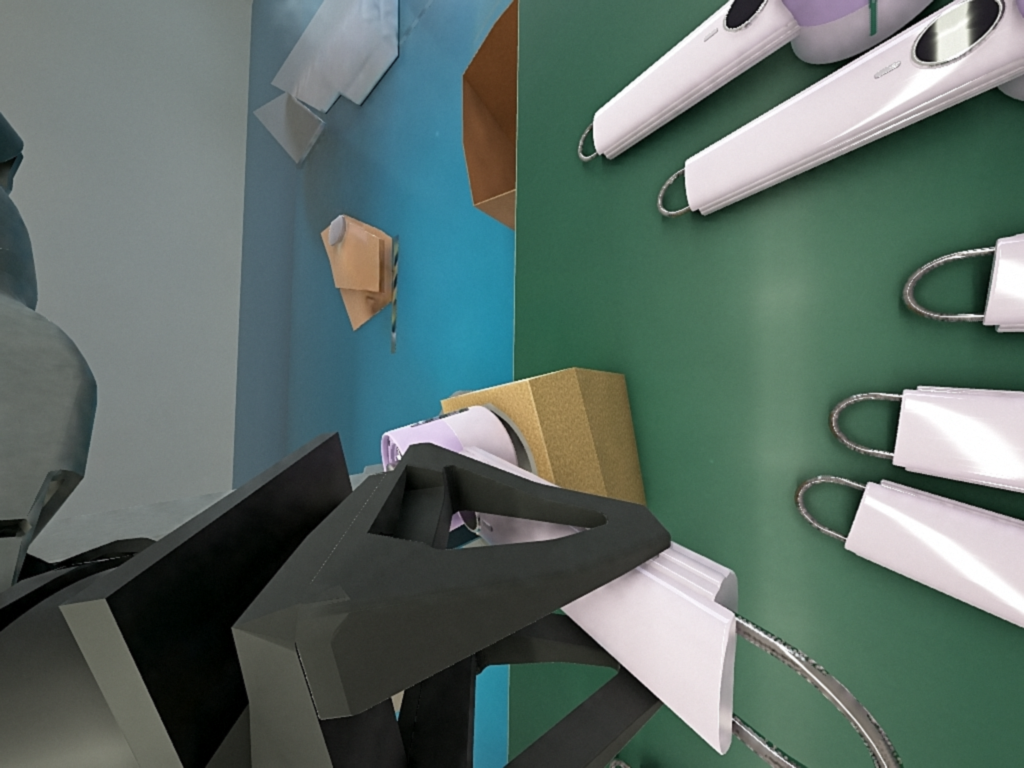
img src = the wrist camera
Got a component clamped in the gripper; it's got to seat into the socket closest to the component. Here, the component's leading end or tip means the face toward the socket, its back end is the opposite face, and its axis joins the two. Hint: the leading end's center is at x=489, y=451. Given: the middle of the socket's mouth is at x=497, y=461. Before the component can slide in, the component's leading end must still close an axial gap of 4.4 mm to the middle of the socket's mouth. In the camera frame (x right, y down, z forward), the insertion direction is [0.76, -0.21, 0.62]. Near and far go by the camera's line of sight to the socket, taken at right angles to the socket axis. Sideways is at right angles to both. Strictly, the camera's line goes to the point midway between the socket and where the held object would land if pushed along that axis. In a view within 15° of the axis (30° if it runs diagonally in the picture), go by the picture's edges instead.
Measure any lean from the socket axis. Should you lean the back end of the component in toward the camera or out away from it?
toward

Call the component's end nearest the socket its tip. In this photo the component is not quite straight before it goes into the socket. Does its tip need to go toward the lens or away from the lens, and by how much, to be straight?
Away from the lens, 2°

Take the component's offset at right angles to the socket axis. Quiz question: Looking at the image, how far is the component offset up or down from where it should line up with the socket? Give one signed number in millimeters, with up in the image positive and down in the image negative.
+8.0 mm

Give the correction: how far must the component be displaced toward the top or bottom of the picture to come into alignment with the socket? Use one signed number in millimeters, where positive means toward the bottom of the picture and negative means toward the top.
+8.0 mm

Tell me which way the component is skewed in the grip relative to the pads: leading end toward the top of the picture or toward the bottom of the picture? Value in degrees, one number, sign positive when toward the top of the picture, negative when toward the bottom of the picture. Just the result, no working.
0

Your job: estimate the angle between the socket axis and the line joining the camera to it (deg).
59 degrees

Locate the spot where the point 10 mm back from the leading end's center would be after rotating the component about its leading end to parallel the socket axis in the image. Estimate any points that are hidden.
x=476, y=456

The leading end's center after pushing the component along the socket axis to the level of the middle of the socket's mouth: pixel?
x=494, y=449
